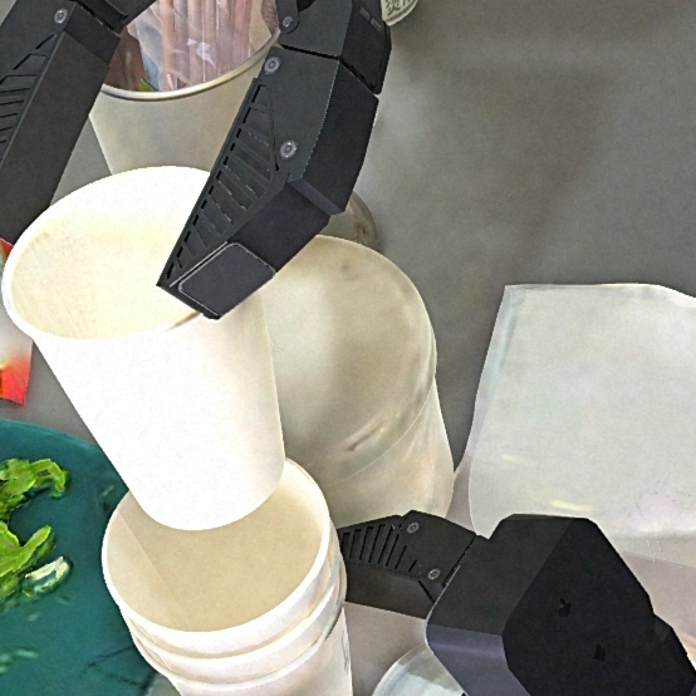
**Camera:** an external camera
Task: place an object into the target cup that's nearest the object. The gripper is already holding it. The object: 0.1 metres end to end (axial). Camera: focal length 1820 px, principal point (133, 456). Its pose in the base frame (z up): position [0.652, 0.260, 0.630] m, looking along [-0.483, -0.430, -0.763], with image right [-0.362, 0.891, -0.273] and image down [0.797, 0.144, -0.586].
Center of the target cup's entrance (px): (213, 537)
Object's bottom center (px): (209, 471)
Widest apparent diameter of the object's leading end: 155 px
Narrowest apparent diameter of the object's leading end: 109 px
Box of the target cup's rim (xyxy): [108, 448, 322, 632]
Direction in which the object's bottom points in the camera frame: [0.28, 0.67, 0.69]
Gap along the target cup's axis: 19 mm
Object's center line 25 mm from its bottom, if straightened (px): (191, 426)

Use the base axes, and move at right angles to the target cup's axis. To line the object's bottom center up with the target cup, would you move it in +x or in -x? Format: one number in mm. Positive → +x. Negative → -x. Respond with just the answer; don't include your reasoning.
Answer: 14

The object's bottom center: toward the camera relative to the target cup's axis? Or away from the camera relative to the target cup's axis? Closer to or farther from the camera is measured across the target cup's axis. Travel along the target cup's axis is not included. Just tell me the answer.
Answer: Away

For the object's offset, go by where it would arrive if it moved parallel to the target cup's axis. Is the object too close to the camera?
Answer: No.

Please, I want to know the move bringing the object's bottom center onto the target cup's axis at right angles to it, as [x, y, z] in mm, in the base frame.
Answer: [14.1, 1.8, 0.0]

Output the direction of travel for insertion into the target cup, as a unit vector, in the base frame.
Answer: [0.00, 0.00, -1.00]

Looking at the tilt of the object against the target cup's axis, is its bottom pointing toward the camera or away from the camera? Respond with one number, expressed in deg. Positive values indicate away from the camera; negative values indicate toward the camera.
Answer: -6.2

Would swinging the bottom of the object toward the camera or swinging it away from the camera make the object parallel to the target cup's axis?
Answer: Away

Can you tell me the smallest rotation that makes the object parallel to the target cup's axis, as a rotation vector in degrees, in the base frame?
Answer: [-3, 6, 0]
